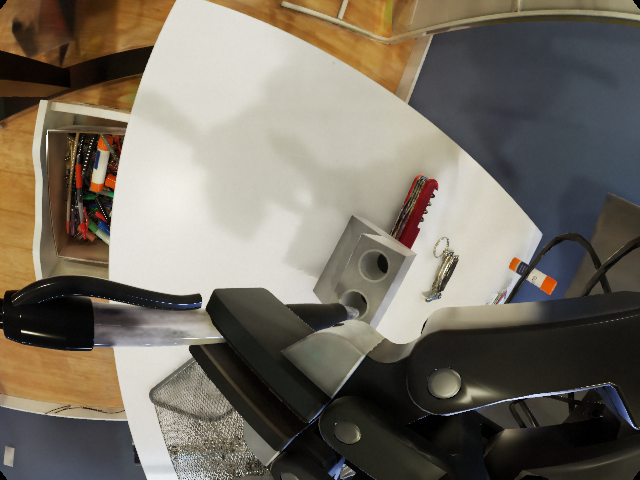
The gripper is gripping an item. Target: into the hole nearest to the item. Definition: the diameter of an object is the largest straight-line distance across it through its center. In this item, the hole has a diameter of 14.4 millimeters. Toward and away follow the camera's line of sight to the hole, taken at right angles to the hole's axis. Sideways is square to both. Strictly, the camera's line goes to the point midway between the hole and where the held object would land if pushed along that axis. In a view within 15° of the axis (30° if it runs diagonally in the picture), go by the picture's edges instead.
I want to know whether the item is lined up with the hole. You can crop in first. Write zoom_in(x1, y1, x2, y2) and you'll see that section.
zoom_in(310, 270, 410, 370)
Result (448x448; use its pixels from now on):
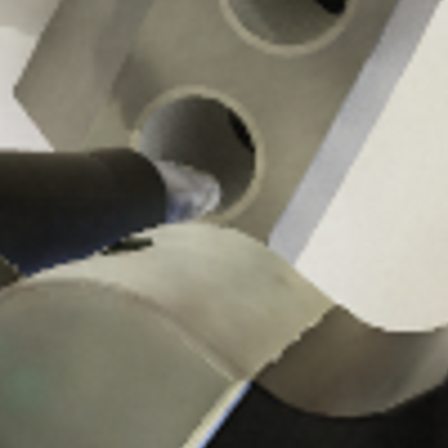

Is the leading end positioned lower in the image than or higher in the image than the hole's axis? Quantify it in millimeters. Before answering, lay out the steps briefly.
Leading end at [204, 191], hole at [196, 156]
Gap along the axis ≈ 0.6 mm
Pushed straight in, it lands at [206, 190]
Its miss has a component of 34.1 px down in the image
Scale that way ≈ 8.61 px/mm
Offset = 34.1 / 8.61 = 4.0 mm
=> lower, 4.0 mm

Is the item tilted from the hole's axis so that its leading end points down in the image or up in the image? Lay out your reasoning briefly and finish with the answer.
Leading end at [204, 191]
30 mm back along its center line: [64, 208]
If it were straight, that would be at [93, 262]
The difference has a component of 61.1 px up in the image
At about 10.66 px/mm, that's 61.1 / 10.66 = 5.7 mm
Its rear end leans asin(5.7 / 30) = 11° that way, so its leading end points down in the image
=> down

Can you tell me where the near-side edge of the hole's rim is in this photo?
[246, 125]

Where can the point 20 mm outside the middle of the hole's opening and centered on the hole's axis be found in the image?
[126, 195]

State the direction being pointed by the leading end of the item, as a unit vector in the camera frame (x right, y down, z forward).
[0.55, 0.18, 0.82]

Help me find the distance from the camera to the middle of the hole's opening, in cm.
14.1 cm

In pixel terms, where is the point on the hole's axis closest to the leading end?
[194, 157]
